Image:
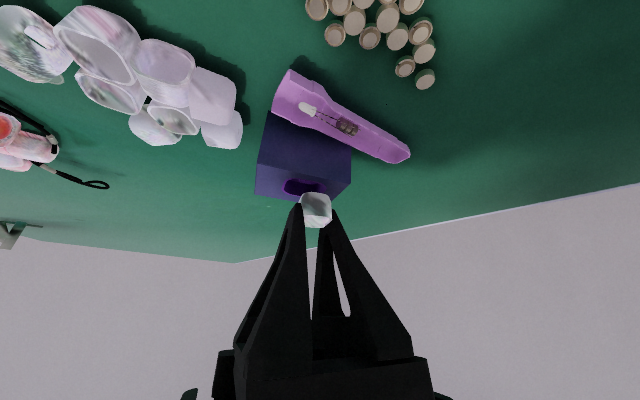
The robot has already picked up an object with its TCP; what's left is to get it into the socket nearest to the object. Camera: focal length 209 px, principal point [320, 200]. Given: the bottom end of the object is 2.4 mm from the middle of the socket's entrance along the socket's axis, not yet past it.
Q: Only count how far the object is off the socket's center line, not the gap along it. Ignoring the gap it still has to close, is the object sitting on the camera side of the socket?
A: No

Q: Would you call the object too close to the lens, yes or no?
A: No

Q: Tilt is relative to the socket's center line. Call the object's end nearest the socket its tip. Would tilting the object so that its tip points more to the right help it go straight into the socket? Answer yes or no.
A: yes

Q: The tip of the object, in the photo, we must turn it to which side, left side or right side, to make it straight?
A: right

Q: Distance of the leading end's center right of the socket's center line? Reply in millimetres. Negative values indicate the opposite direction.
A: 7.0

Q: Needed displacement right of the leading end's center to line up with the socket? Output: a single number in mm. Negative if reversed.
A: -7.0
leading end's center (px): [313, 197]
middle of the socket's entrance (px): [303, 189]
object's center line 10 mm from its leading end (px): [313, 211]
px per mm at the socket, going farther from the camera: 0.7
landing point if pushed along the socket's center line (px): [314, 194]
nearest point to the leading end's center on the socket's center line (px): [303, 192]
